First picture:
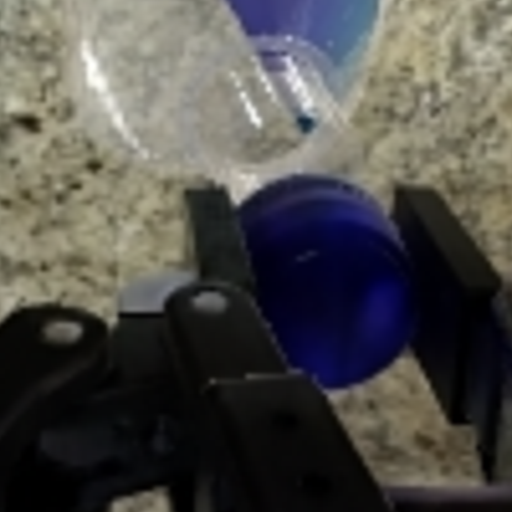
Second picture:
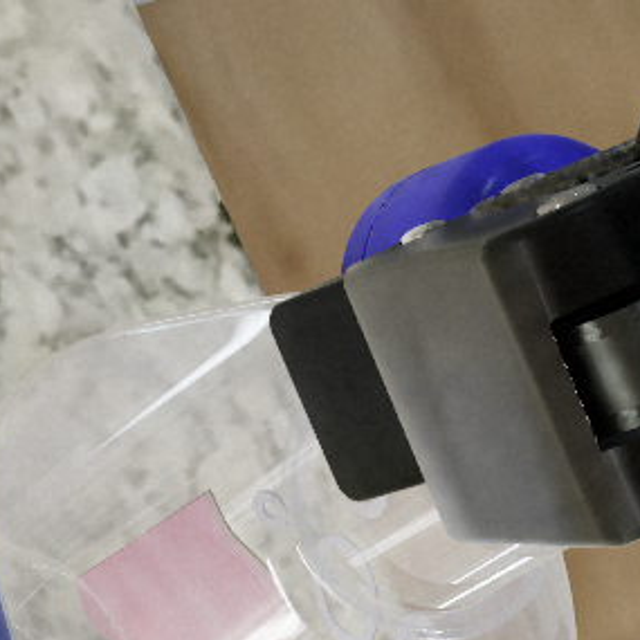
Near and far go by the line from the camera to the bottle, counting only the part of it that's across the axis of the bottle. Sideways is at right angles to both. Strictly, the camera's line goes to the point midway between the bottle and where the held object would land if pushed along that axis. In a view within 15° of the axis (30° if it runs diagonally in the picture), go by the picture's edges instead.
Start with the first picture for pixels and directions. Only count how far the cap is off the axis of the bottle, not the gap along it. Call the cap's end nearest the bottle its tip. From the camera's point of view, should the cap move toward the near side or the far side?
Toward the near side.

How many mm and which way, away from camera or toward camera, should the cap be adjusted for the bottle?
12.3 mm toward the camera.

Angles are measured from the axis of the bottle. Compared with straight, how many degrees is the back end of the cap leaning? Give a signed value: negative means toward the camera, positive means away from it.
-9°

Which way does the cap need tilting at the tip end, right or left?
Left

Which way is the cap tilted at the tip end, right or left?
Right
